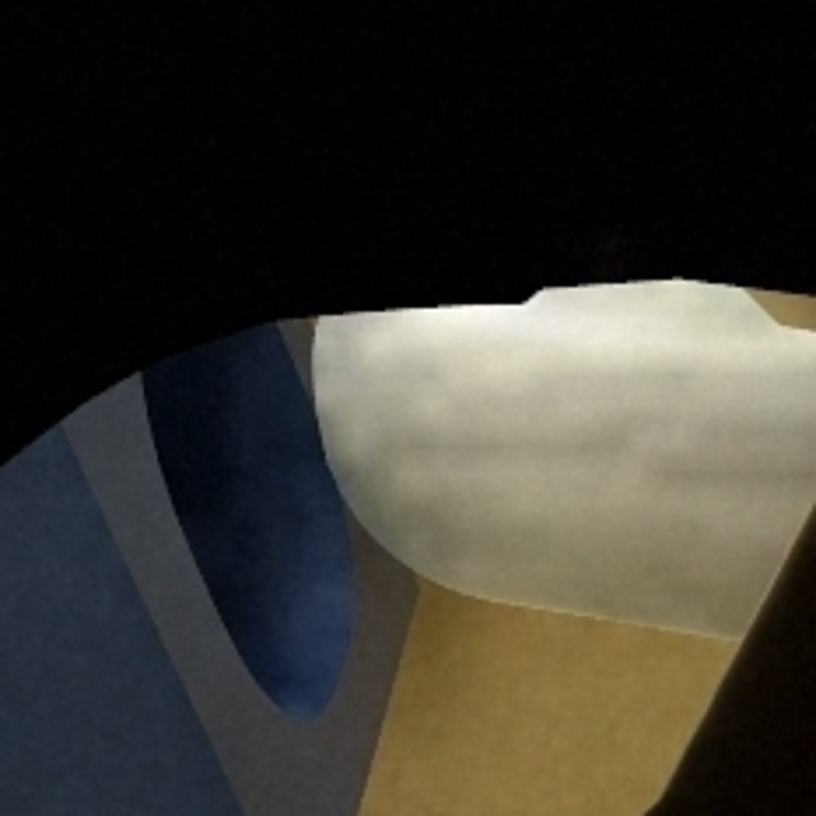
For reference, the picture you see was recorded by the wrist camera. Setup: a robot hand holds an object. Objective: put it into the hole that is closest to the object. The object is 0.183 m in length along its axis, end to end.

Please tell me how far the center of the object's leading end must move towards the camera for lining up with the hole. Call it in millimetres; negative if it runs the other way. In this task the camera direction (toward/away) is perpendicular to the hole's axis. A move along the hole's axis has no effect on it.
+3.4

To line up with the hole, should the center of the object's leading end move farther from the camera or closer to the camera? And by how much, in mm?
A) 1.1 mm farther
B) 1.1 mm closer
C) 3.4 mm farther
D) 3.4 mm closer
D

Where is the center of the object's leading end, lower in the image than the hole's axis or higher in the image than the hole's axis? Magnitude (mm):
5.5 mm higher

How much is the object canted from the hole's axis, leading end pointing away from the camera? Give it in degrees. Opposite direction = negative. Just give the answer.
+1

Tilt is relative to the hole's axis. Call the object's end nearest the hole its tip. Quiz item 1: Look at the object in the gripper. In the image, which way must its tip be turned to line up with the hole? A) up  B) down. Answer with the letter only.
B

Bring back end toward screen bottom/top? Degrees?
Toward screen top, 18°

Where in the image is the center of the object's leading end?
(325, 371)

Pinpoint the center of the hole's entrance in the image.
(257, 471)

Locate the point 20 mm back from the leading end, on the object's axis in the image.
(597, 403)

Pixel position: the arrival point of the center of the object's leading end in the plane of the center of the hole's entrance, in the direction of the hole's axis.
(266, 385)

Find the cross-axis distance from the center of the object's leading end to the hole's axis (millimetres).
6.5
